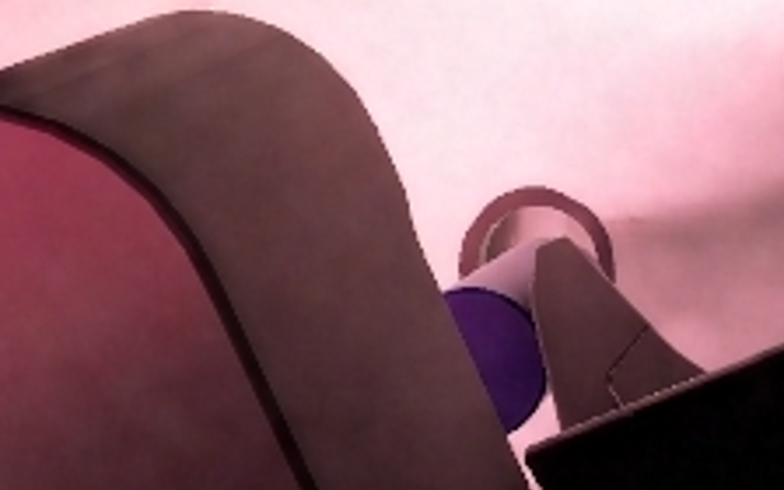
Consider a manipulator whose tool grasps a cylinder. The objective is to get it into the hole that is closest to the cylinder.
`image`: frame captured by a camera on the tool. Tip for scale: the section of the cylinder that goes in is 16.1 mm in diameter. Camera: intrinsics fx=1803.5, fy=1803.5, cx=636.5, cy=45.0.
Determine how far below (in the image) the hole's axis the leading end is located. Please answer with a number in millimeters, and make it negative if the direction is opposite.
1.9
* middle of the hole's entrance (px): (537, 267)
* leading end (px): (549, 298)
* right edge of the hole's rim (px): (598, 268)
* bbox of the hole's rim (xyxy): [476, 206, 597, 329]
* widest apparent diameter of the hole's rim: 124 px
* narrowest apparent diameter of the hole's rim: 120 px
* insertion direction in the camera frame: [0.10, 0.00, 0.99]
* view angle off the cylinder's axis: 12°
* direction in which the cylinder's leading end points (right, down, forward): [0.12, 0.00, 0.99]
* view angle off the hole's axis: 11°
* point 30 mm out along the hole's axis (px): (498, 296)
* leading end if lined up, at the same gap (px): (516, 283)
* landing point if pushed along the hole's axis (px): (568, 282)
